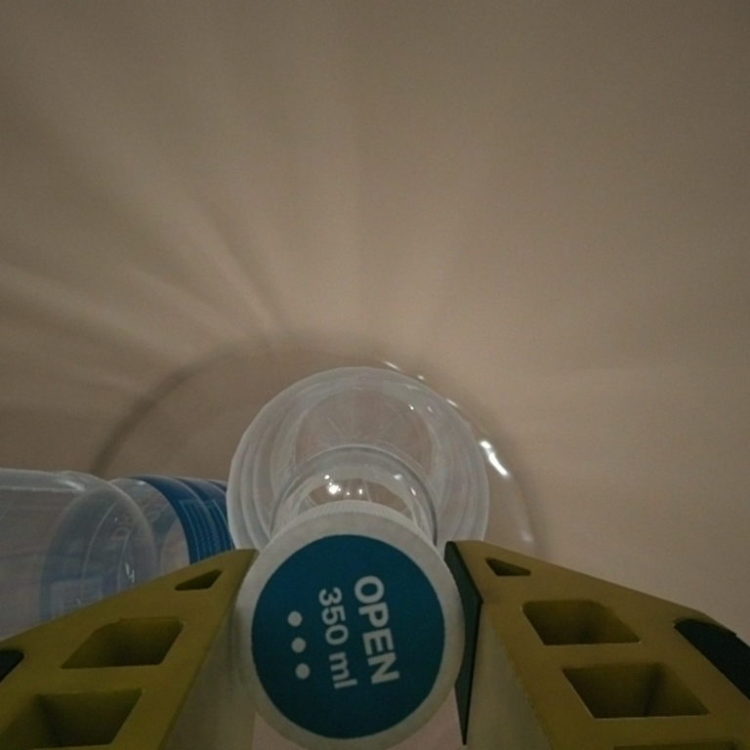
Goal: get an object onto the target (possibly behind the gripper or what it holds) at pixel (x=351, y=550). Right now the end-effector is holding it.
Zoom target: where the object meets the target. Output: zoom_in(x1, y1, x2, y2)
zoom_in(110, 270, 570, 730)
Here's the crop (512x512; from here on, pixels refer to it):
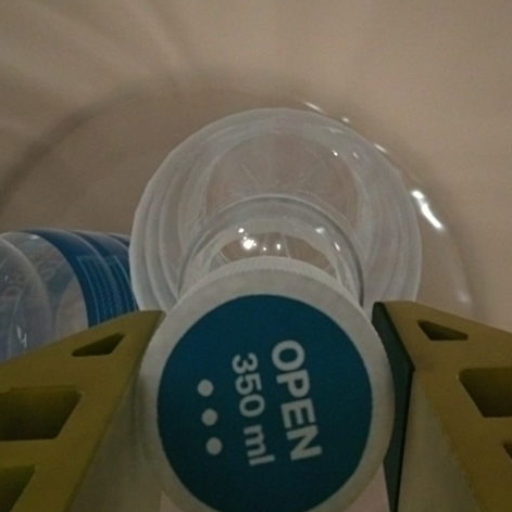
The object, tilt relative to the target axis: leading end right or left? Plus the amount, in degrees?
left, 1°
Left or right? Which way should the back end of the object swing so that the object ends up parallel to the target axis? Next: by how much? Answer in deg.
left, 1°
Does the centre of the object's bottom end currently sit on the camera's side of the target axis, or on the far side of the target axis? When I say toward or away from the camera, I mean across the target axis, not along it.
far side
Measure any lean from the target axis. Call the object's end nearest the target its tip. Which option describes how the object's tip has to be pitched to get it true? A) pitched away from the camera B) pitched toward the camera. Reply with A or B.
B
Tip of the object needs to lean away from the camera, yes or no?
No
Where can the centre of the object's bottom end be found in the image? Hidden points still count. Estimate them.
(267, 370)
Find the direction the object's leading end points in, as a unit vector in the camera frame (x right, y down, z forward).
[-0.03, 0.13, 0.99]
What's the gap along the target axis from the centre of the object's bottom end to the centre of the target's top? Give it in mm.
Hard to tell when looking along the axis: probably 0 to 5 mm. A look from the side would help.
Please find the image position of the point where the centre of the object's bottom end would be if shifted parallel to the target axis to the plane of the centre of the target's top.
(268, 361)
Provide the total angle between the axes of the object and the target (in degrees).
5°
